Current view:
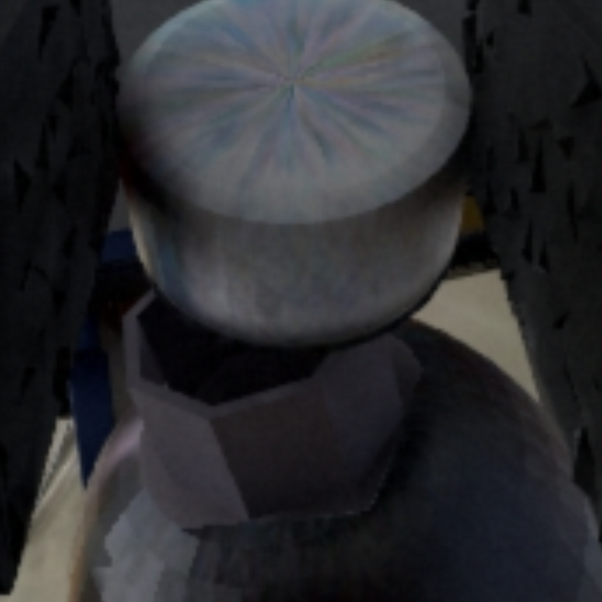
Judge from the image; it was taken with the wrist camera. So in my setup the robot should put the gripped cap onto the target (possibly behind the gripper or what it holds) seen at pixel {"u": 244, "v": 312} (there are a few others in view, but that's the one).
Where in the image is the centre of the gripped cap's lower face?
(296, 219)

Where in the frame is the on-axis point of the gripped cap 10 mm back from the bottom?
(293, 149)

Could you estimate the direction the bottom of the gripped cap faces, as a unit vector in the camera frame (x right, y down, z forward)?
[0.03, 0.66, 0.75]

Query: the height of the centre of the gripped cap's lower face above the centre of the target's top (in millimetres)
5

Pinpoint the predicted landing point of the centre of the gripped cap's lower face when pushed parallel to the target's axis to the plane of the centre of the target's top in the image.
(307, 258)

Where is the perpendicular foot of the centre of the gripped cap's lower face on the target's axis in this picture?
(231, 273)

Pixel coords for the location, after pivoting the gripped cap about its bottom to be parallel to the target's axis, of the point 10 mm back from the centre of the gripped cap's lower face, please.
(273, 136)

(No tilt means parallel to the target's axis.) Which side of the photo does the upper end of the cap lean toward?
The right.

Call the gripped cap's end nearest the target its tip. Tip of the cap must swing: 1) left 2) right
2

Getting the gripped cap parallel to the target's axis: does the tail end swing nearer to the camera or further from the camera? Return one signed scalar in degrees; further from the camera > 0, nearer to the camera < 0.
15

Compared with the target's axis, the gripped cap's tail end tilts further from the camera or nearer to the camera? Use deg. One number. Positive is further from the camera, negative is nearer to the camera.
-15

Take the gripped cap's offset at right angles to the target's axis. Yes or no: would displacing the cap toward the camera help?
Yes

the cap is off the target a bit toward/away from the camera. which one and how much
away, 5 mm
